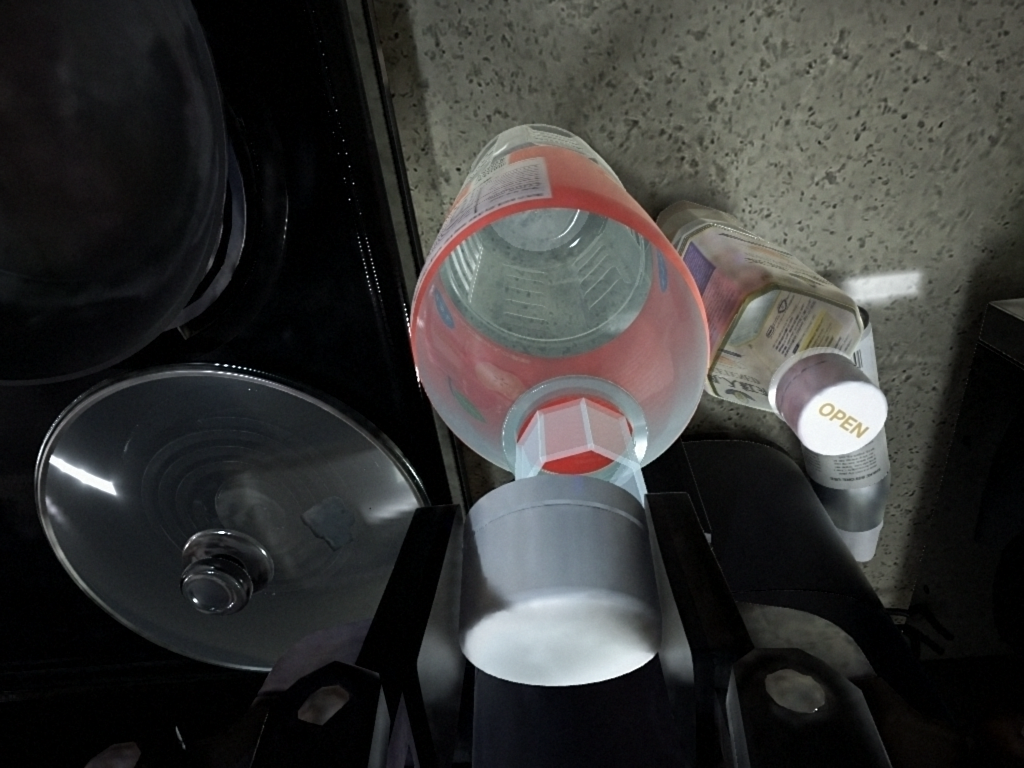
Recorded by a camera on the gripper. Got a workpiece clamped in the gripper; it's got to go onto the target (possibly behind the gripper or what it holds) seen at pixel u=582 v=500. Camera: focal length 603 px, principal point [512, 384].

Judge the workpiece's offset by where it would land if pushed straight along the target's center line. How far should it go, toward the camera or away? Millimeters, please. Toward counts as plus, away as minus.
-4.1 mm
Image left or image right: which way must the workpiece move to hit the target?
Image right
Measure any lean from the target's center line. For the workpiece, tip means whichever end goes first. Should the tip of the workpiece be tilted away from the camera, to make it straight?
Yes
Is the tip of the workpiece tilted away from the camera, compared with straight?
No
